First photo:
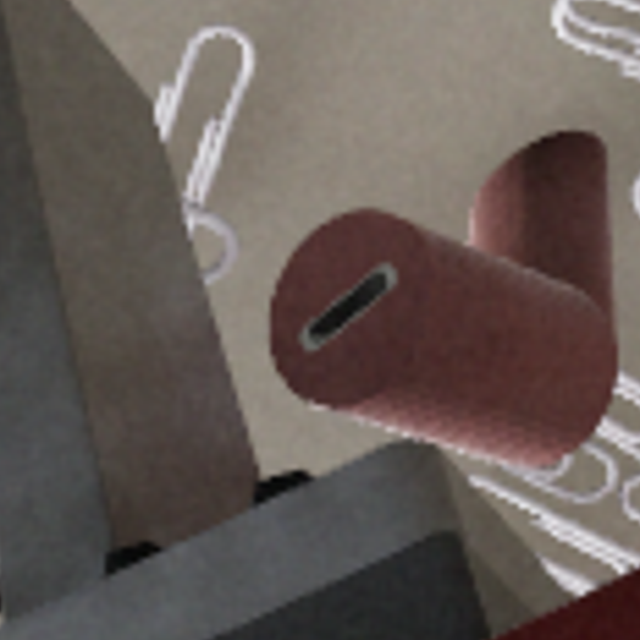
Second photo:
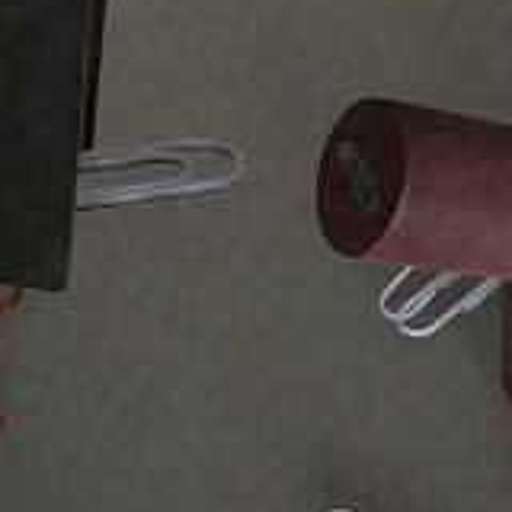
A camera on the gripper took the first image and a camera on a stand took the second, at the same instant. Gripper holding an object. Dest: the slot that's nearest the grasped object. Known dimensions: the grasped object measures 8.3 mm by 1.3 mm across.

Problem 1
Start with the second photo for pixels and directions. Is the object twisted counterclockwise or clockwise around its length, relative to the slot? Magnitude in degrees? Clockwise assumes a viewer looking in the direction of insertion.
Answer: 2° counterclockwise
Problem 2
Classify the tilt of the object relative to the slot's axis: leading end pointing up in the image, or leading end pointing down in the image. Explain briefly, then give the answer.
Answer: Leading end at (243, 157)
10 mm back along its center line: (153, 171)
If it were straight, that would be at (155, 142)
The difference has a component of 28.9 px down in the image
At about 10.02 px/mm, that's 28.9 / 10.02 = 2.9 mm
Its back end leans asin(2.9 / 10) = 17° that way, so its leading end points up in the image
So: Up
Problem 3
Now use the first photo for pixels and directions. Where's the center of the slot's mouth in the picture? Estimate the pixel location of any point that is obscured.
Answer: (347, 308)
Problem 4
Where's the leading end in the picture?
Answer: (231, 268)
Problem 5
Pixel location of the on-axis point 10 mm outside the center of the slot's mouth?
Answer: (269, 278)
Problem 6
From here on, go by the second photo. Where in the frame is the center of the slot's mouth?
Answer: (358, 176)
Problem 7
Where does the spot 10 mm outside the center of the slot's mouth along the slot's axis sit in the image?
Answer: (278, 162)
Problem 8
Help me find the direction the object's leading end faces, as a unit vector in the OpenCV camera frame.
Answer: [0.93, -0.17, 0.32]
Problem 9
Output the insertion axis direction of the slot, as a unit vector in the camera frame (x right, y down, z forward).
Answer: [0.90, 0.11, 0.41]
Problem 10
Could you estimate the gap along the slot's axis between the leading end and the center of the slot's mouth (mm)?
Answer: 14.3
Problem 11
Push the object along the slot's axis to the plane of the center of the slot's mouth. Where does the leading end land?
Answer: (359, 177)
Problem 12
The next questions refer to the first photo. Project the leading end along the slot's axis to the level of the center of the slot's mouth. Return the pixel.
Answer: (345, 310)
